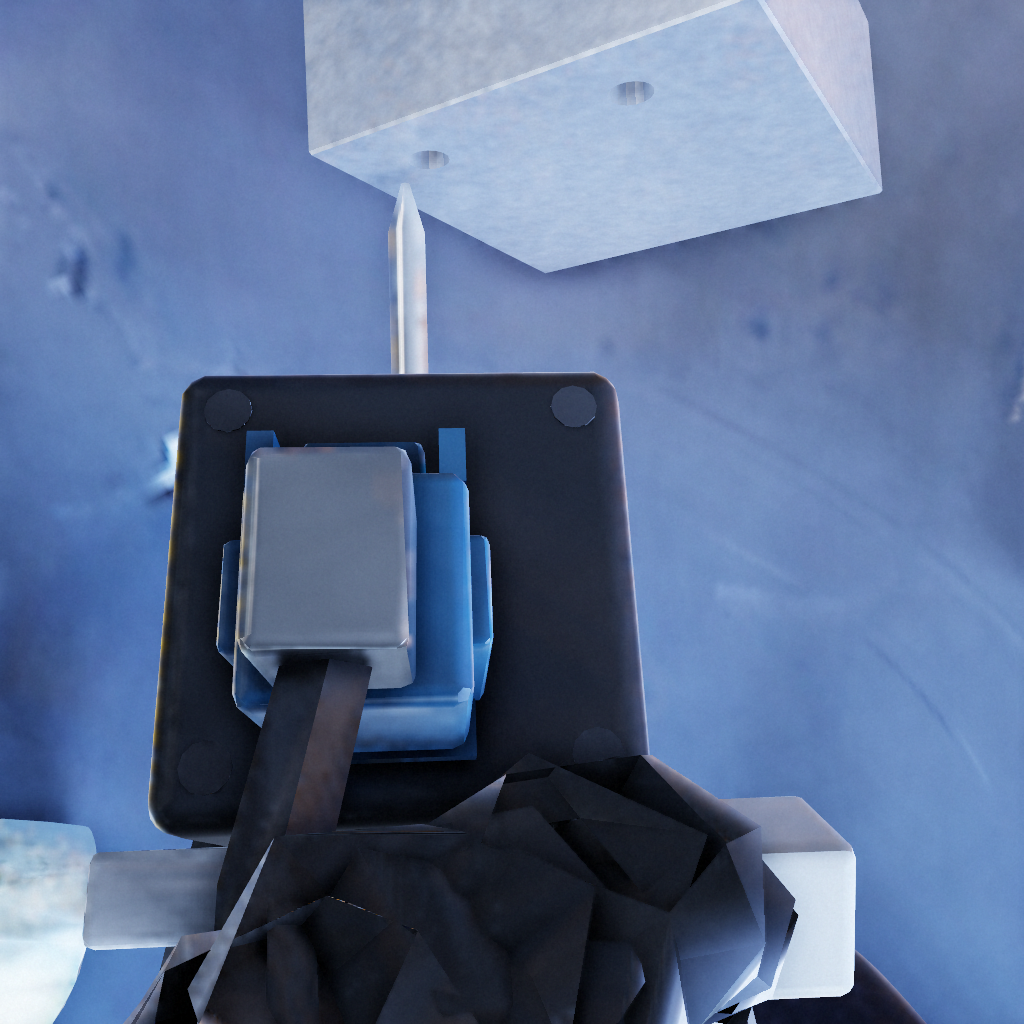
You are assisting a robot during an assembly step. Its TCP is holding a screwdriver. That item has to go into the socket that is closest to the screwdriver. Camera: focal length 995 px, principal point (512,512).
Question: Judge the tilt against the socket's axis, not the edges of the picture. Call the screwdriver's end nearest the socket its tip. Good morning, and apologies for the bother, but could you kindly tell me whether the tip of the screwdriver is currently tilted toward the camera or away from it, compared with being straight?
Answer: Toward
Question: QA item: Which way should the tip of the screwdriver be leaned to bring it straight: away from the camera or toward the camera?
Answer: The tip should be leaned 2° away from the camera.
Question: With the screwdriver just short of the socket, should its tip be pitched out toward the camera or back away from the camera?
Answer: Back away from the camera
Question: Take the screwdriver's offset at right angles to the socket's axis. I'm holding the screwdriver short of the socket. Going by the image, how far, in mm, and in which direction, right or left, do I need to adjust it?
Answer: 4.0 mm, right
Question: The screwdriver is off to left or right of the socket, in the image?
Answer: Left
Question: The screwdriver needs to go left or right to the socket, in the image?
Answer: Right
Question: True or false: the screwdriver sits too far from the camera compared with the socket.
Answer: True
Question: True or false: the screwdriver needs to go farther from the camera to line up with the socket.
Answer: False
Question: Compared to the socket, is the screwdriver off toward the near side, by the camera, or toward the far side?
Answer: Toward the far side, 3.2 mm.
